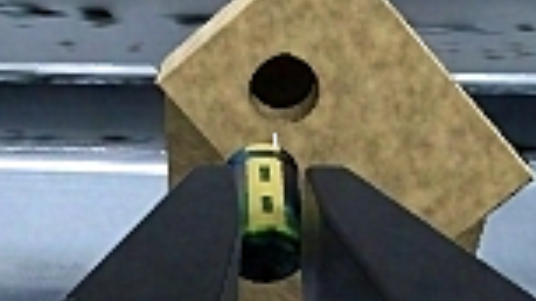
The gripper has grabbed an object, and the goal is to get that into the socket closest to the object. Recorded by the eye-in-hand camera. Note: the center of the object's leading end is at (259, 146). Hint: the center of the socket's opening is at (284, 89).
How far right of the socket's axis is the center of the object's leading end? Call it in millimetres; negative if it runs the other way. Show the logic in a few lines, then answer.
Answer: Leading end at (259, 146), socket at (284, 89)
Gap along the axis ≈ 30.8 mm
Pushed straight in, it lands at (255, 91)
Its miss has a component of 28.6 px left
Scale that way ≈ 7.13 px/mm
Offset = 28.6 / 7.13 = 4.0 mm
=> -4.0
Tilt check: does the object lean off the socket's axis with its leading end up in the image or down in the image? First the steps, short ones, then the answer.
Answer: Leading end at (259, 146)
10 mm back along its center line: (263, 207)
If it were straight, that would be at (261, 170)
The difference has a component of 40.1 px down in the image
At about 9.1 px/mm, that's 40.1 / 9.1 = 4.4 mm
Its tail end leans asin(4.4 / 10) = 26° that way, so its leading end points up in the image
=> Up
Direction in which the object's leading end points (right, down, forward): [0.01, -0.61, 0.79]
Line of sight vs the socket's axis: 12°
